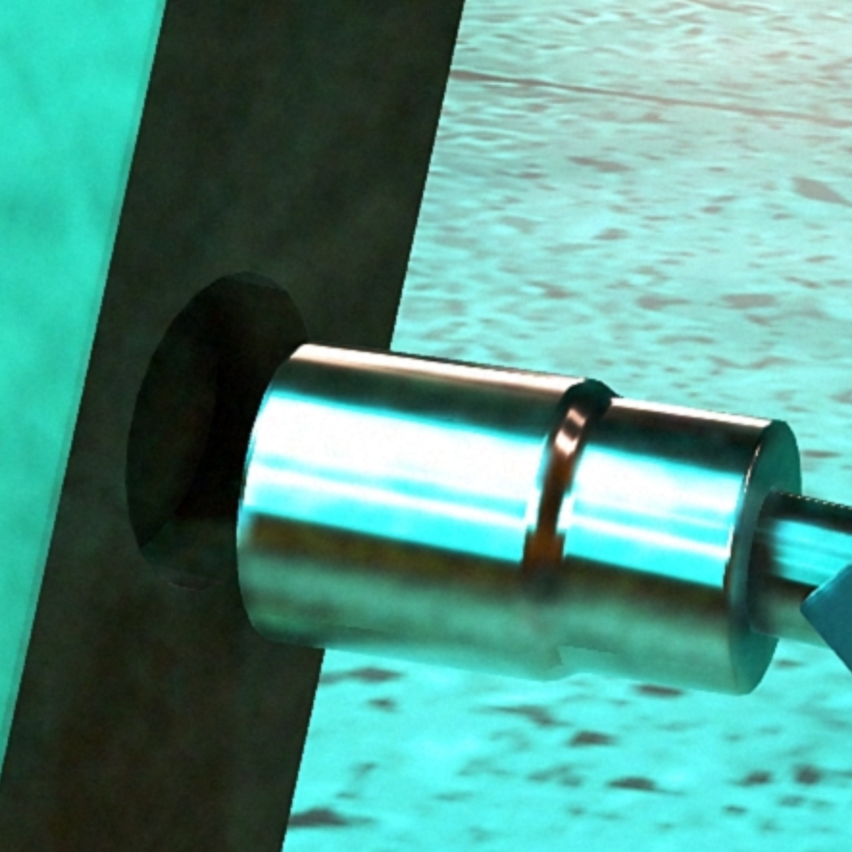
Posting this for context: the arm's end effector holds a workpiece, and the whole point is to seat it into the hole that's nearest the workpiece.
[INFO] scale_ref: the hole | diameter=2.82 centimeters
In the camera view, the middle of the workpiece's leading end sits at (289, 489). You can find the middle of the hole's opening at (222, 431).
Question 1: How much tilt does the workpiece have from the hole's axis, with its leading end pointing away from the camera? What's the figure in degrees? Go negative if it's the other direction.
-13
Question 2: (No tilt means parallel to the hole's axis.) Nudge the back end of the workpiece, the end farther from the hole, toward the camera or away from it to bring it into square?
Toward the camera
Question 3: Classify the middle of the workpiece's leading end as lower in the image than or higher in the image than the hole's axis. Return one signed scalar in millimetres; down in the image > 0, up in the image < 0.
3
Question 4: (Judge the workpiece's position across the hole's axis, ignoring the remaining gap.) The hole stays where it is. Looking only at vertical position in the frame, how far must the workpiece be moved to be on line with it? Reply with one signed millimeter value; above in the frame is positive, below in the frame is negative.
+3 mm
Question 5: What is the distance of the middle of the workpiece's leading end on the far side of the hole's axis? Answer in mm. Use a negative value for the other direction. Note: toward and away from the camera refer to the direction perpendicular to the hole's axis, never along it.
-5
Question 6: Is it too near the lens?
Yes
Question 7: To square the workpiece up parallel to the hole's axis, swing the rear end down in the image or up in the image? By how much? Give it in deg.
Down, 5°
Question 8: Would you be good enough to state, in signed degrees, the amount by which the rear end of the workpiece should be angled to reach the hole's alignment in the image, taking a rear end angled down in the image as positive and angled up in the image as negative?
+5°
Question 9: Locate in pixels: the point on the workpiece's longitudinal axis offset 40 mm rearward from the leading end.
(742, 555)
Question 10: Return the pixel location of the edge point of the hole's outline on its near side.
(133, 409)
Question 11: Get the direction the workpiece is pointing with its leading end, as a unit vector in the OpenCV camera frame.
[-0.97, -0.14, 0.21]
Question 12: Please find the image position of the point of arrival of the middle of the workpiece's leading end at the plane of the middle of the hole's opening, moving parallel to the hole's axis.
(185, 464)
